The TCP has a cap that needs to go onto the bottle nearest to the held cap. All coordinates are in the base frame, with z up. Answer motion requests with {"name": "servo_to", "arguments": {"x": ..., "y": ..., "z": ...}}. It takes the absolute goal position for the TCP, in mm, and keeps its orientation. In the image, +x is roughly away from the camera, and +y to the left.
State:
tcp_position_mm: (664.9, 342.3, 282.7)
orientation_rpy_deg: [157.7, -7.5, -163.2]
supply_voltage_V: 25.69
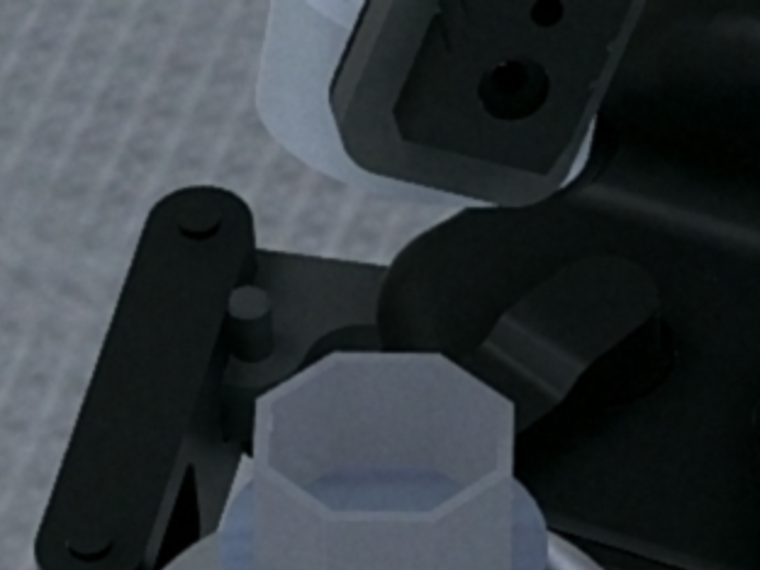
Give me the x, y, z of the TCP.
(664.9, 342.3, 282.7)
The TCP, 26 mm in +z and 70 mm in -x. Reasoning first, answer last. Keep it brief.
Now at (664.9, 342.3, 282.7)
Move by (-70.0, 0.0, 26.0)
x: 664.9 - 70.0 = 594.9
y: 342.3 + 0.0 = 342.3
z: 282.7 + 26.0 = 308.7
So: {"name": "servo_to", "arguments": {"x": 594.9, "y": 342.3, "z": 308.7}}
